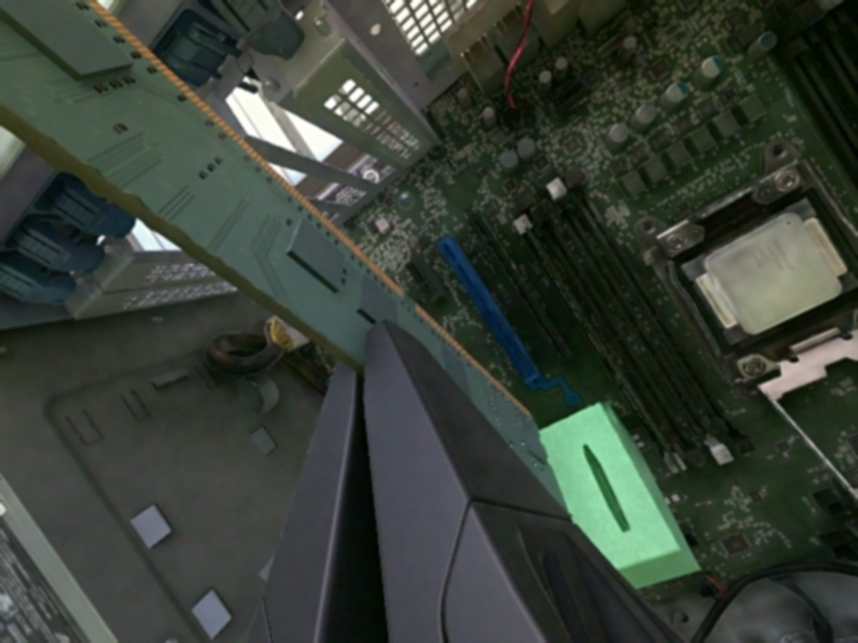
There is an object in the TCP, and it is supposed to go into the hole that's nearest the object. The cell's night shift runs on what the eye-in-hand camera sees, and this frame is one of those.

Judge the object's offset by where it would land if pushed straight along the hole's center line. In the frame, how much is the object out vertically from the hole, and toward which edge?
7.4 mm, toward the bottom edge
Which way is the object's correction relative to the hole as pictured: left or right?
Right
